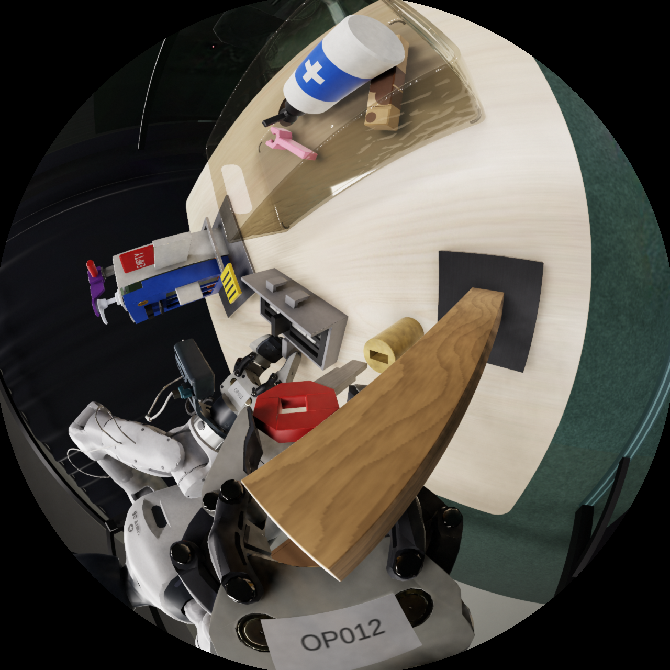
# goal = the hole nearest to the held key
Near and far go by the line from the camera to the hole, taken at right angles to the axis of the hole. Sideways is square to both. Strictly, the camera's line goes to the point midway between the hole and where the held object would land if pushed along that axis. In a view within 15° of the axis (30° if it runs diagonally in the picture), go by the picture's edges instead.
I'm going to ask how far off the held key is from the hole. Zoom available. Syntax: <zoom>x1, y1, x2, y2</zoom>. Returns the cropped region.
<zoom>270, 290, 400, 420</zoom>
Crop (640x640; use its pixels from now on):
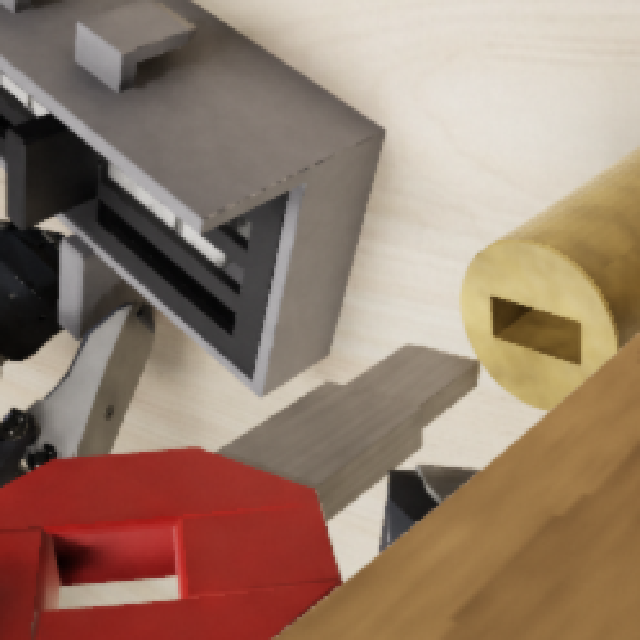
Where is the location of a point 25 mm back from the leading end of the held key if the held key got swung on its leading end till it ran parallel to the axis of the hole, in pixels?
(332, 442)
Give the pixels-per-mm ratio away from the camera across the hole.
4.7
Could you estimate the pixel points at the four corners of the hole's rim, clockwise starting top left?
(490, 294), (581, 322), (581, 365), (492, 336)
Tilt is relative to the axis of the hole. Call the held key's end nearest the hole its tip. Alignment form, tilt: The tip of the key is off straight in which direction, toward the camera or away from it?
The tip is off straight by 10.0° away from the camera.
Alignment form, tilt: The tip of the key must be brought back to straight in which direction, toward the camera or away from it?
The tip must be brought back 10.0° toward the camera.
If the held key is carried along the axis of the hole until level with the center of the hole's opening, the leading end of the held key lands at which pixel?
(518, 307)
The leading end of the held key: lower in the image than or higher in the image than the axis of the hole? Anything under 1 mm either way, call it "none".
Higher
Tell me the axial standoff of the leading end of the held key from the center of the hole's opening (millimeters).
17.0
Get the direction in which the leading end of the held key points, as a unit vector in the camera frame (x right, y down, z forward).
[0.59, -0.28, 0.76]
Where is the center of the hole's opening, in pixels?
(535, 329)
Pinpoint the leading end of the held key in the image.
(451, 357)
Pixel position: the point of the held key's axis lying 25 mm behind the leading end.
(350, 430)
